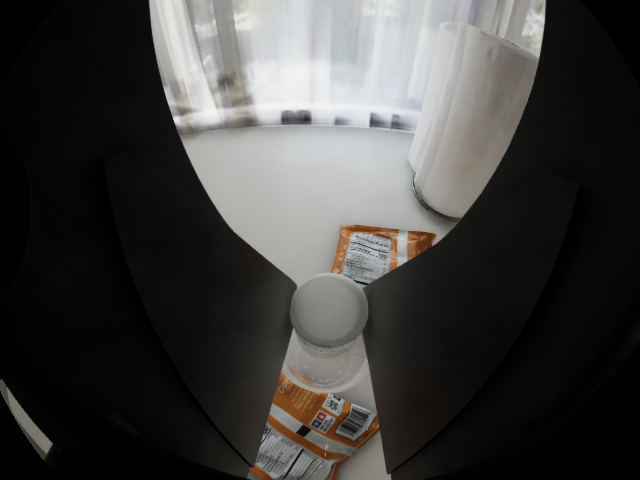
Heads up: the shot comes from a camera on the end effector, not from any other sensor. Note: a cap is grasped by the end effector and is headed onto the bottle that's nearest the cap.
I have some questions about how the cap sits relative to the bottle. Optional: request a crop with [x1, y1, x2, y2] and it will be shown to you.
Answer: [270, 270, 400, 400]
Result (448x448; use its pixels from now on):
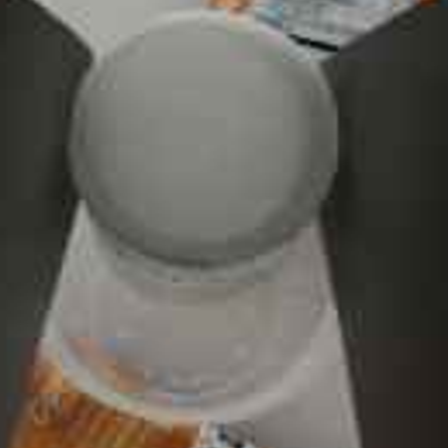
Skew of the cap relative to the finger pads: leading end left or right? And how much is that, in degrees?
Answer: 0°
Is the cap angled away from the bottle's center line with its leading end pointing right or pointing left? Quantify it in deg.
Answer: 1° right
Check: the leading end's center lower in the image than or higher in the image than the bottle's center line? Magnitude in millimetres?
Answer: 1 mm higher
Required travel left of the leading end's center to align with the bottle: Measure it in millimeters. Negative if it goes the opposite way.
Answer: 0
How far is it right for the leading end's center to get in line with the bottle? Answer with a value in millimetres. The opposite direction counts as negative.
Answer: 0
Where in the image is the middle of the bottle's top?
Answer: [196, 198]
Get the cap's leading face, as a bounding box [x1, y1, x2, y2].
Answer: [80, 52, 322, 285]
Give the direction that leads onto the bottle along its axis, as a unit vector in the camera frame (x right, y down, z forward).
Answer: [0.00, 0.54, 0.84]
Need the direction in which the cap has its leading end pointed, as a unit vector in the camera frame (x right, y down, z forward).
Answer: [0.01, 0.52, 0.85]
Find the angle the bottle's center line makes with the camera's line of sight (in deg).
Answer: 13
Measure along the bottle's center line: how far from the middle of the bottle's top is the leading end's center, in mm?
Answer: Hard to tell from nearly end-on: roughly 9 to 21 mm. A side view would settle it.
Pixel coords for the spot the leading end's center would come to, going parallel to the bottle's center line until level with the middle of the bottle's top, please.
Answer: [197, 194]
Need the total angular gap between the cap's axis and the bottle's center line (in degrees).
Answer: 2
